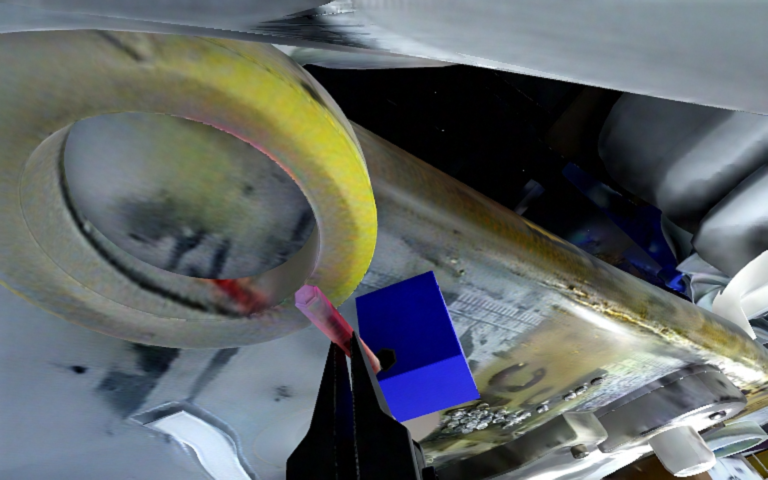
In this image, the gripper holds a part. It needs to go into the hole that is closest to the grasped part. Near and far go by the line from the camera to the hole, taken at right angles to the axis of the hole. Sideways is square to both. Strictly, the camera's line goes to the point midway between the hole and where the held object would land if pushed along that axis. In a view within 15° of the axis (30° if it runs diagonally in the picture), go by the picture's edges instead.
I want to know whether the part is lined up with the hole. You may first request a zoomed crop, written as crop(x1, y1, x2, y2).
crop(310, 320, 410, 420)
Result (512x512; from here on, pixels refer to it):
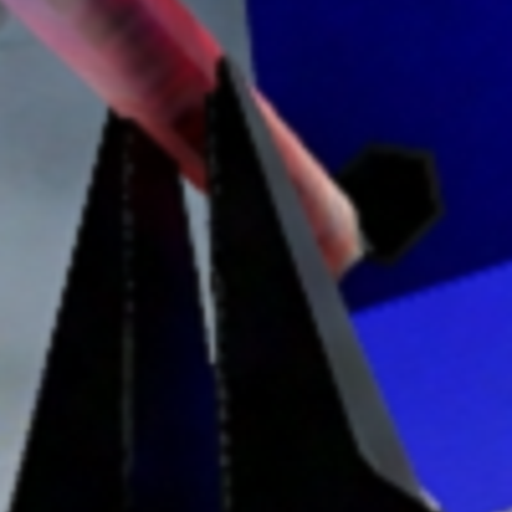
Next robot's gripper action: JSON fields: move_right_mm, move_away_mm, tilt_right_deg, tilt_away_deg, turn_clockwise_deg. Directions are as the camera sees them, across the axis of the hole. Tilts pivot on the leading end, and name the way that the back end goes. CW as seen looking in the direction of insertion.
{"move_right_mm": 5.4, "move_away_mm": 0.8, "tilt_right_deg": 1, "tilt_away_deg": 10, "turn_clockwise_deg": 0}
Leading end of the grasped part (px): (323, 244)
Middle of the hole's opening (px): (380, 201)
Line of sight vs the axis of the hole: 33°
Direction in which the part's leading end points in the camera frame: [0.25, 0.58, 0.77]
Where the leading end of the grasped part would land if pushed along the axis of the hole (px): (332, 256)
